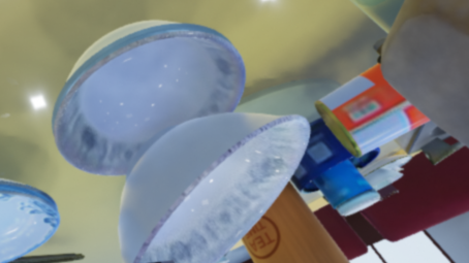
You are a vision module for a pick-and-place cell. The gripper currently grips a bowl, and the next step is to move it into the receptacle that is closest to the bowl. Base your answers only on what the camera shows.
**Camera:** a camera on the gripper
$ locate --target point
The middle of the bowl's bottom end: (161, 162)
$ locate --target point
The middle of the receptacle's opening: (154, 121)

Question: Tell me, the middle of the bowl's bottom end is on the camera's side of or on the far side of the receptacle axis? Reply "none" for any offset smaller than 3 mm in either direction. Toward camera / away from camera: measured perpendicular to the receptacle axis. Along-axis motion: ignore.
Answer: far side
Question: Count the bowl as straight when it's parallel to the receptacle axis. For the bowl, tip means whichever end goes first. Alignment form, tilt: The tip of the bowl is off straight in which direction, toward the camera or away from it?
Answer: The tip is off straight by 4° away from the camera.
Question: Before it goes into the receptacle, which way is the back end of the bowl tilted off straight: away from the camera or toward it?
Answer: The back end is tilted 4° toward the camera.
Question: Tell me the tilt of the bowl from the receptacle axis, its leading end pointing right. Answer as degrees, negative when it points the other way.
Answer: -19
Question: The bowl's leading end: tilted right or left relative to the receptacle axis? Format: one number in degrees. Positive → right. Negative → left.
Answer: -19
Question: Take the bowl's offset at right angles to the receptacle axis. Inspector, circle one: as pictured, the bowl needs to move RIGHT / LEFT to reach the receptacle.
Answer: Right
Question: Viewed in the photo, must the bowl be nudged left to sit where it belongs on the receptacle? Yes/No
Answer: No
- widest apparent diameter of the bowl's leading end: 88 px
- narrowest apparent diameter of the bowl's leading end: 45 px
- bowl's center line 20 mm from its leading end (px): (185, 184)
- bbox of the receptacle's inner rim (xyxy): [59, 37, 242, 174]
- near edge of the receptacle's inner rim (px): (123, 52)
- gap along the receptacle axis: 23.3 mm
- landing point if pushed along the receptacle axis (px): (146, 131)
